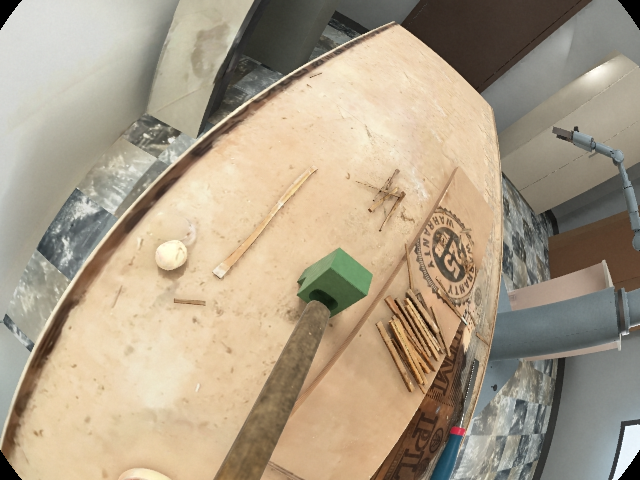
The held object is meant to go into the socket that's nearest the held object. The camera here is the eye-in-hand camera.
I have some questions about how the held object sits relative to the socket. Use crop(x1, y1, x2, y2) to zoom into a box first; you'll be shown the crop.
crop(250, 270, 370, 390)
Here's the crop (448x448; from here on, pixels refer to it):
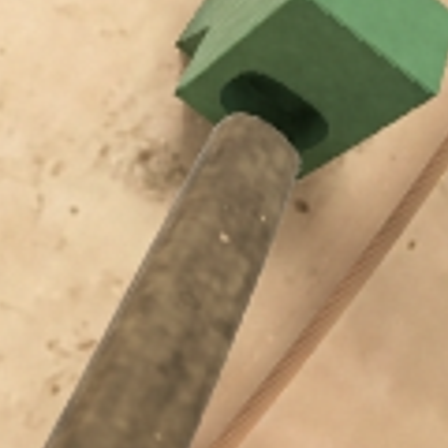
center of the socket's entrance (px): (273, 113)
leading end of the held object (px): (259, 141)
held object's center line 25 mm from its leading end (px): (230, 205)
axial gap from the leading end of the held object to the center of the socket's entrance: 10.2 mm
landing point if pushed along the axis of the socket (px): (272, 113)
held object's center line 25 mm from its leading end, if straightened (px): (226, 214)

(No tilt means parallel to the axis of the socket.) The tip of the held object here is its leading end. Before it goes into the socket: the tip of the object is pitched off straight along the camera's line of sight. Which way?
Away from the lens
